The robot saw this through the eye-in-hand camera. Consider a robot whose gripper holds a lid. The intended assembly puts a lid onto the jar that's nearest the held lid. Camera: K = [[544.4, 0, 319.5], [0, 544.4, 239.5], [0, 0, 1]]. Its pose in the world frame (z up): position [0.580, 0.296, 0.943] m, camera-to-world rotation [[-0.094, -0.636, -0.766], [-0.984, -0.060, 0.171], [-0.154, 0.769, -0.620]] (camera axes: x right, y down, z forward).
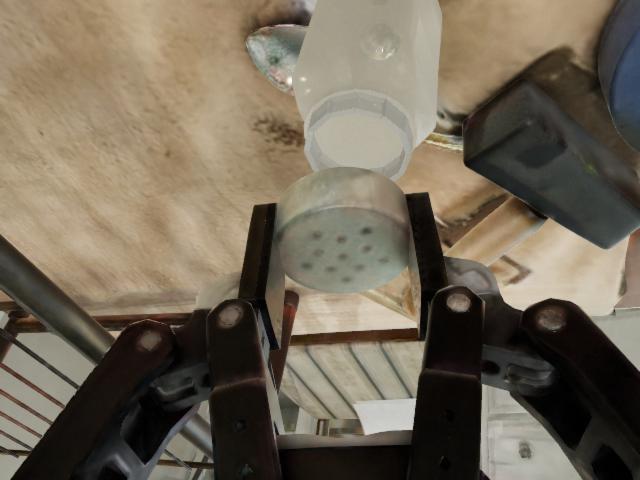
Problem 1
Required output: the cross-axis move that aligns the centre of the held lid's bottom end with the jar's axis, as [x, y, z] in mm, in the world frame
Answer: [4.2, -2.0, 0.0]

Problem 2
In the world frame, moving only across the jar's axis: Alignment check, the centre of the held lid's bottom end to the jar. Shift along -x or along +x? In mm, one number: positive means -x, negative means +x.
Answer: -4.2

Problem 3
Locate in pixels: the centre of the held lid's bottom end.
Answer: (341, 215)

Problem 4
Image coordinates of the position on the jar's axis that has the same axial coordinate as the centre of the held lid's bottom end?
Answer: (347, 206)

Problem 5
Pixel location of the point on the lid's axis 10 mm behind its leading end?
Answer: (342, 239)

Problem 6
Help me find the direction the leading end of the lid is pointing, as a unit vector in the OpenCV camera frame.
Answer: [0.00, -0.74, 0.68]

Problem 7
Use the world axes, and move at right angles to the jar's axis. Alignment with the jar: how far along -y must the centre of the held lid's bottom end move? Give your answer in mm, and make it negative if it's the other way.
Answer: 2.0

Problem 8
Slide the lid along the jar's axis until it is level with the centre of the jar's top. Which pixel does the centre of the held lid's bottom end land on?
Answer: (351, 162)

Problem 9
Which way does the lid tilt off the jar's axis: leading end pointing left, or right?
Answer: left

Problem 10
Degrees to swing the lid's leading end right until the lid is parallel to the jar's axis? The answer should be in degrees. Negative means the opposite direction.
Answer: 9

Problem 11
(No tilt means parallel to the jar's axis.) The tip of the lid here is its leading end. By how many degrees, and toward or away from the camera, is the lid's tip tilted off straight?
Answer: 4 degrees, away from the camera.

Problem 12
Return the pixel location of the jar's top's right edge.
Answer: (410, 161)

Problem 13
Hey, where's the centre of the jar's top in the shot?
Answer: (356, 152)

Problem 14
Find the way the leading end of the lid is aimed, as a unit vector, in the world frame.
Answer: [-0.05, 0.16, -0.99]

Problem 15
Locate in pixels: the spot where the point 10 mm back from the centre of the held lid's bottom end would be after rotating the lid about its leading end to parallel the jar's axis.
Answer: (337, 240)

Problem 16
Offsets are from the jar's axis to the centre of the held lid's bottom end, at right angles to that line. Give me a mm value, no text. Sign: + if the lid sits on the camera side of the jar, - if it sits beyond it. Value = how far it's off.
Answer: -4.5
